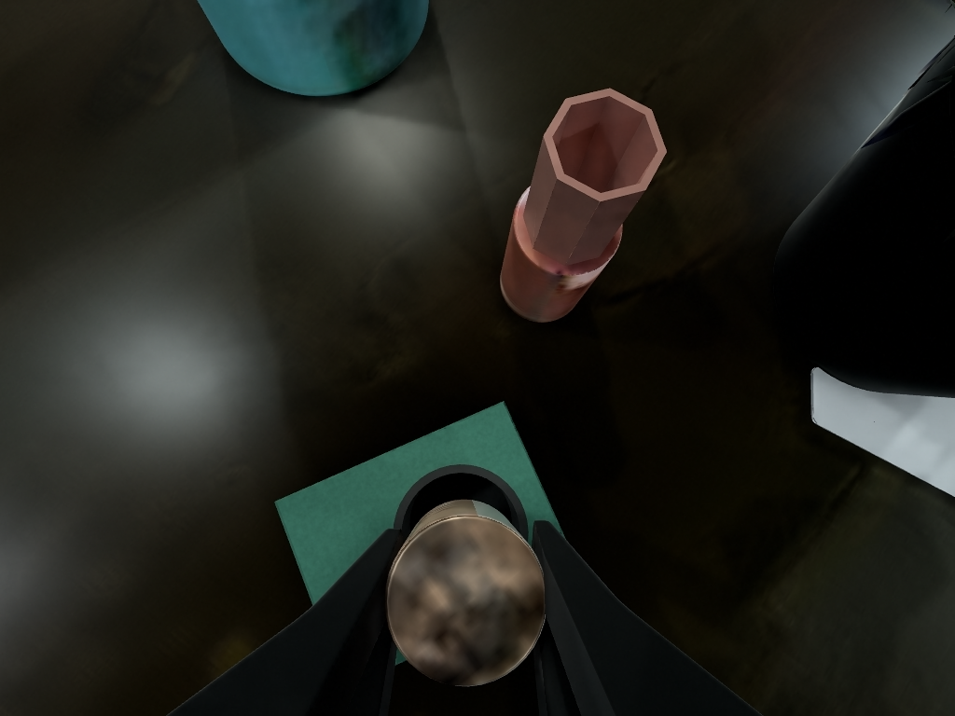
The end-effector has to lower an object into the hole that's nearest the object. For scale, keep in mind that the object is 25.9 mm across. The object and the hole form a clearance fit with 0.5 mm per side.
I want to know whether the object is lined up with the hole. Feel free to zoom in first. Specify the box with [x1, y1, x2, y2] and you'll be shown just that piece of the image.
[320, 440, 590, 710]
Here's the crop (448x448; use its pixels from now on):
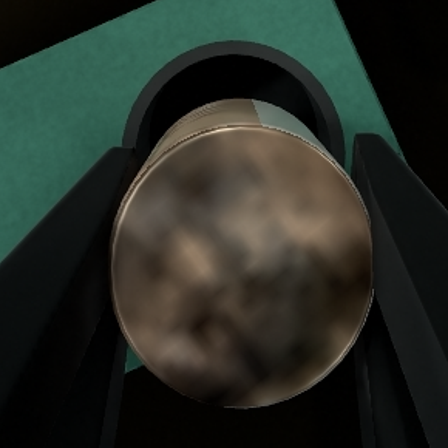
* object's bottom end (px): (238, 198)
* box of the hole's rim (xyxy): [135, 54, 331, 258]
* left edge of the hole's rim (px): (134, 154)
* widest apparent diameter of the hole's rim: 204 px
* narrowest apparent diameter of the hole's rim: 195 px
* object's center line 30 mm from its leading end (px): (241, 249)
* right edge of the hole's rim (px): (331, 154)
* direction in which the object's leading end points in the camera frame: [-0.04, 0.18, 0.98]
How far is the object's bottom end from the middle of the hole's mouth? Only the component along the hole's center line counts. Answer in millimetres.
Unclear from nearly end-on: about 0 to 7 mm. A look from the side would help.
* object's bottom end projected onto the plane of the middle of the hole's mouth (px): (238, 194)
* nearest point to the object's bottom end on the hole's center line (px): (233, 157)
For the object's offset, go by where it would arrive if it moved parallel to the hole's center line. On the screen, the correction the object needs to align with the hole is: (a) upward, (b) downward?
(a) upward
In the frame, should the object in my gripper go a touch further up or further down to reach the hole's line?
up
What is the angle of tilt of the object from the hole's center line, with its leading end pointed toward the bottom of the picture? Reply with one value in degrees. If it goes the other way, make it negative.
+1
